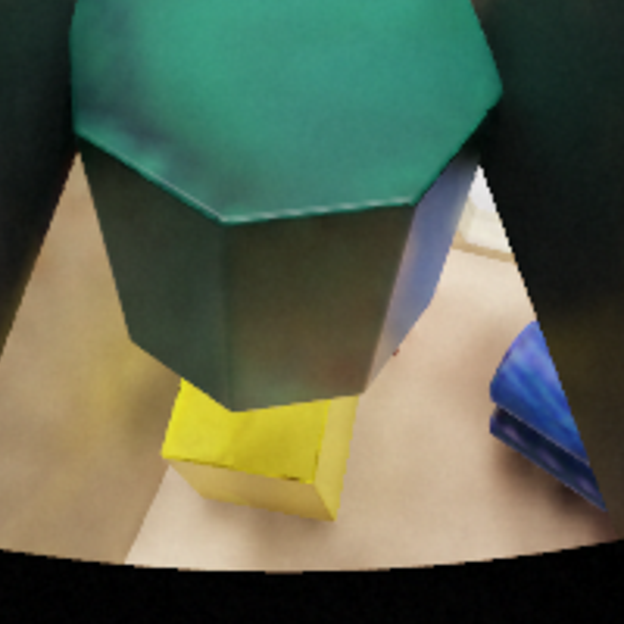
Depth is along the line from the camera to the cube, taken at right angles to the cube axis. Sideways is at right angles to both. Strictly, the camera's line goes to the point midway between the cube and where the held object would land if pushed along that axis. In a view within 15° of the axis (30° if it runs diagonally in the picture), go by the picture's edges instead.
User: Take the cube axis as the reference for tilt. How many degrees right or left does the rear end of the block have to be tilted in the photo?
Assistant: 12° left.
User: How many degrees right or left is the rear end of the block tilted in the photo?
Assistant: 12° right.
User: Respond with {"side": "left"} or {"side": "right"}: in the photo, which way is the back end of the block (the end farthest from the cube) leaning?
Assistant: {"side": "right"}
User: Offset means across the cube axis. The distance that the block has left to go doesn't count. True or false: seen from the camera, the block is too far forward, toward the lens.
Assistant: True
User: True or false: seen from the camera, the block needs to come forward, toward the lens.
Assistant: False
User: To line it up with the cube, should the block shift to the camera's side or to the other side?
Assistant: the other side
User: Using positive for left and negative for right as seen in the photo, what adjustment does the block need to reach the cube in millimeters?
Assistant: +11.4 mm
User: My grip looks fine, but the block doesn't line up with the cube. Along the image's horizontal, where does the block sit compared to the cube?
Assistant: To the right of it.
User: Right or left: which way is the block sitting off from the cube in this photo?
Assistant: right
